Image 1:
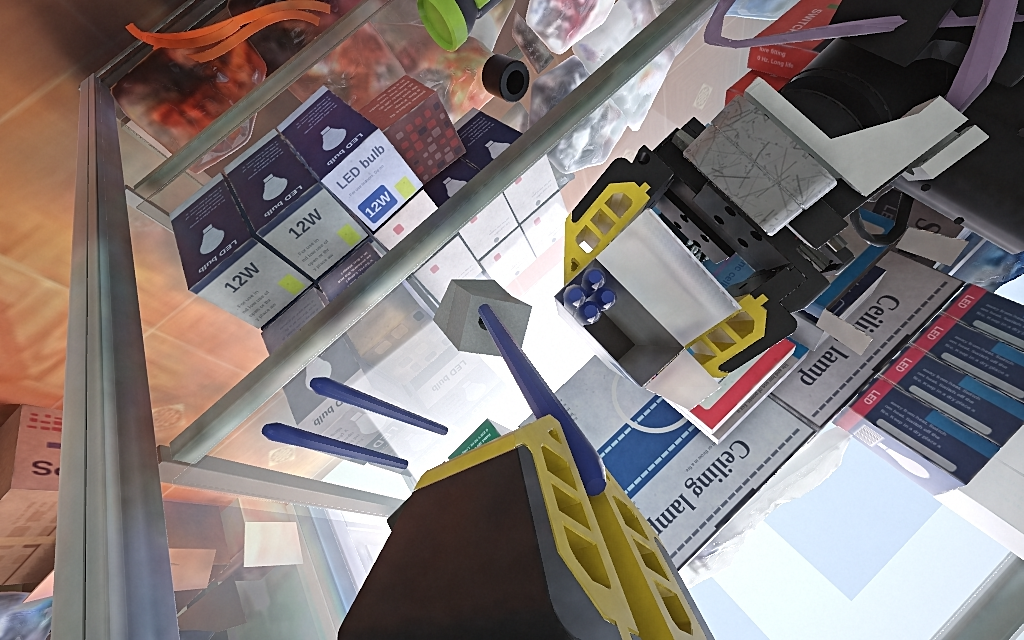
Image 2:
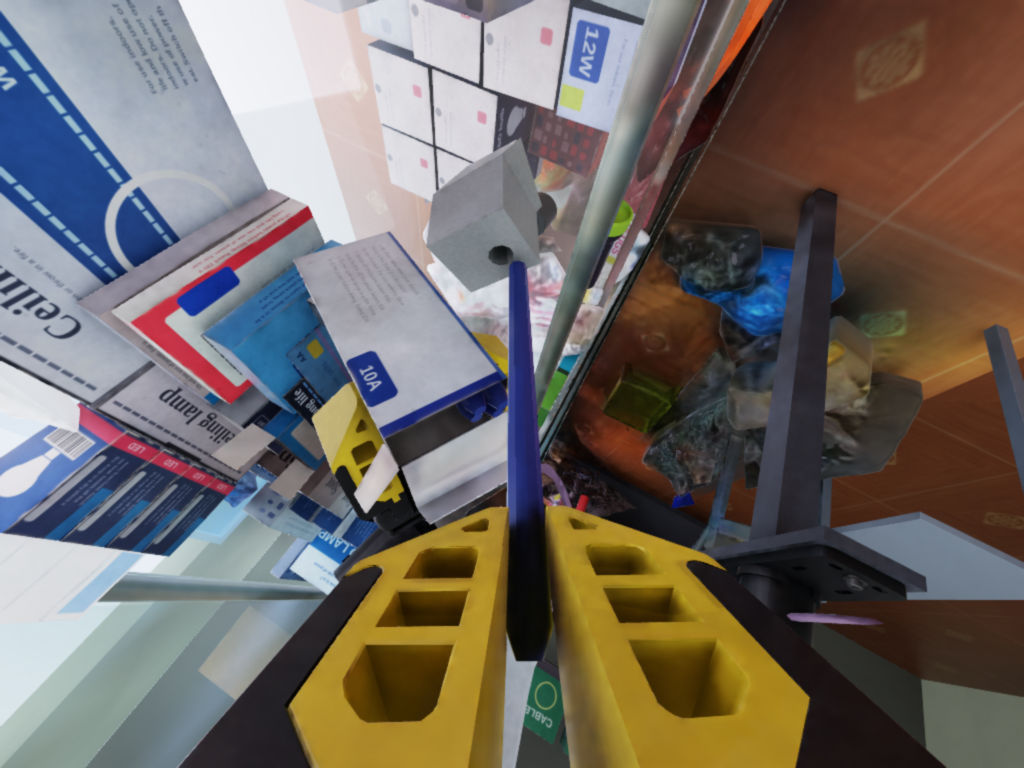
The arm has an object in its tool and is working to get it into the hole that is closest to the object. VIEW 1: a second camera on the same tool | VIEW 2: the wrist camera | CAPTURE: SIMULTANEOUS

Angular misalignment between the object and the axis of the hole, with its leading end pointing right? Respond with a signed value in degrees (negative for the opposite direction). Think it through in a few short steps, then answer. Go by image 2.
Leading end at [517, 268]
50 mm back along its center line: [520, 354]
If it were straight, that would be at [521, 366]
The difference has a component of 0.8 px left
At about 2.74 px/mm, that's 0.8 / 2.74 = 0.3 mm
Its rear end leans asin(0.3 / 50) = 0° that way
So: 0

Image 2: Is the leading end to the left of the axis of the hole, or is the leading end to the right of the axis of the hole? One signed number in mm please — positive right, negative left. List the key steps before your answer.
Leading end at [517, 268], hole at [501, 255]
Gap along the axis ≈ 4.4 mm
Pushed straight in, it lands at [517, 261]
Its miss has a component of 16.4 px right
Scale that way ≈ 2.27 px/mm
Offset = 16.4 / 2.27 = 7.2 mm
So: 7.2

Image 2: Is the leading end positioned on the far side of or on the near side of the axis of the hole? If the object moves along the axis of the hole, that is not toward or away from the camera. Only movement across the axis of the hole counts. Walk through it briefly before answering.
Image 2: leading end at [517, 268], hole at [501, 255]
Image 1: leading end at [485, 310], hole at [487, 321]
Let g be the gap along the axis, d the offset away from image 2's camera, and s the offset to the right in image 2
s ≈ 7.2 mm
In image 2 it looks 5.2 mm out along the axis: 0.68 g + 0.73 d - 0.02 s = 5.2
In image 1 it looks -3.6 mm across the axis (down is positive): -1.0 d - 0.06 s = -3.6
Solving: g = 4.5 mm, d = 3.2 mm
So: far side

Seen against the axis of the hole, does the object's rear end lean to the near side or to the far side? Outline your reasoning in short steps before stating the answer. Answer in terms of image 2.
If it were straight, the object would be seen about 45° from end-on
It's seen about 36° from end-on
Its rear end leans 45 - 36 = 9° to the near side, so its leading end points to the far side
So: near side
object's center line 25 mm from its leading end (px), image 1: [495, 327]
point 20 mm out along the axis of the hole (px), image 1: [499, 330]
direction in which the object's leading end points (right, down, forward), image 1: [-0.26, -0.35, 0.90]
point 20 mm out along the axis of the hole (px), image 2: [501, 290]
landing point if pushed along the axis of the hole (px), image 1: [482, 308]

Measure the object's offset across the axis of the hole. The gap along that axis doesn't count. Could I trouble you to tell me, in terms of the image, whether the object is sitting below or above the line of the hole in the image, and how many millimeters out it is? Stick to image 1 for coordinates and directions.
Above, 7.3 mm

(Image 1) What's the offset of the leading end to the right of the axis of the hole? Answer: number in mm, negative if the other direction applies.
-3.0

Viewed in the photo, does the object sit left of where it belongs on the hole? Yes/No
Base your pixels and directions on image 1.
Yes
